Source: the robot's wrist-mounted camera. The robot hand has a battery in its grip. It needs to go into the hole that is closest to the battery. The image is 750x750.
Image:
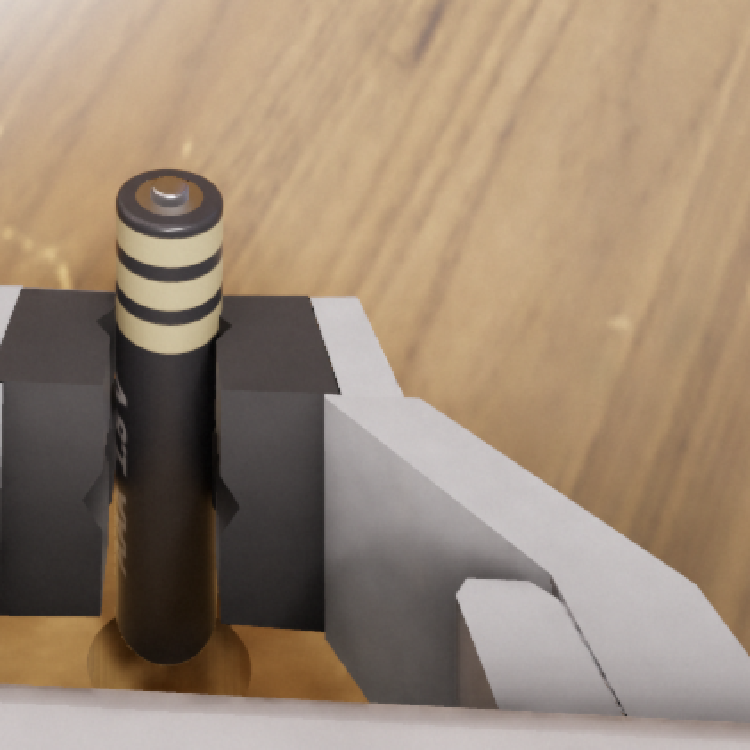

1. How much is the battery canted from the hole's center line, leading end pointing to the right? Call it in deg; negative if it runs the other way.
-0.2

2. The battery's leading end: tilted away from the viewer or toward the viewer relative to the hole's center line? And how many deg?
22.2° away

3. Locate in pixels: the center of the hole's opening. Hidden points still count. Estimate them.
x=169, y=660

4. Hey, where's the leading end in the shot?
x=165, y=608

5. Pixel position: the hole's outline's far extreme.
x=169, y=603

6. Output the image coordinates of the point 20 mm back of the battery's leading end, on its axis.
x=167, y=424

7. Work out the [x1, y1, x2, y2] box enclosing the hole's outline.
[87, 604, 251, 728]

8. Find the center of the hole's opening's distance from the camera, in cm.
11.0 cm

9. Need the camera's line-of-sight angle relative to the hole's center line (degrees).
59.3

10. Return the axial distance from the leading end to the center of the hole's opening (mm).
3.9

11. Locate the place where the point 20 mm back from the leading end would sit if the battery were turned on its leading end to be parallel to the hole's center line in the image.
x=167, y=376

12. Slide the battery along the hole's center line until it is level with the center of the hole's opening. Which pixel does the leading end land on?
x=165, y=657
